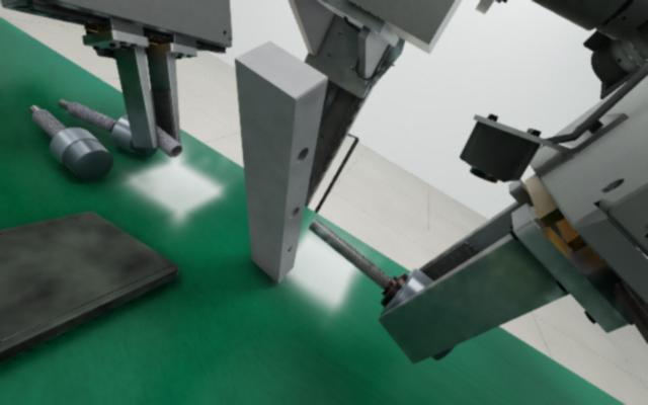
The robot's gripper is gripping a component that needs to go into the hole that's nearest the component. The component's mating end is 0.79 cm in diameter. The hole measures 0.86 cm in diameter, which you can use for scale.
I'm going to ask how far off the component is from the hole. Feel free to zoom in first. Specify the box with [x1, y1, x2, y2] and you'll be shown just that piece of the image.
[260, 170, 370, 280]
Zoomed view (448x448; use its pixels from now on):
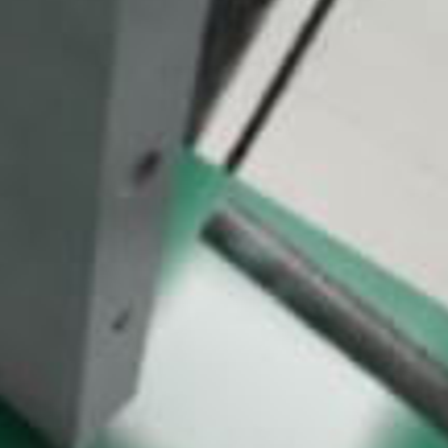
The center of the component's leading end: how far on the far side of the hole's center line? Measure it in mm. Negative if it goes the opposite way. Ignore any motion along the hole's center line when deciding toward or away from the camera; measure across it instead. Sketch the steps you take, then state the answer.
Leading end at (217, 218), hole at (140, 174)
Gap along the axis ≈ 15.0 mm
Pushed straight in, it lands at (136, 156)
Its miss has a component of 14.3 px to the near side
Scale that way ≈ 2.11 px/mm
Offset = 14.3 / 2.11 = 6.8 mm
Answer: -6.8
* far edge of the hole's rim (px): (147, 179)
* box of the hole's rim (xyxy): [120, 150, 160, 197]
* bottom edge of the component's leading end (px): (199, 241)
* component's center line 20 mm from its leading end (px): (328, 307)
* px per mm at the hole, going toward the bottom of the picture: 6.8
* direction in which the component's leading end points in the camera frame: [-0.76, -0.59, 0.27]
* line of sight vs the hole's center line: 72 degrees
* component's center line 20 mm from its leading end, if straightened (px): (330, 306)
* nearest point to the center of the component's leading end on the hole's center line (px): (218, 235)
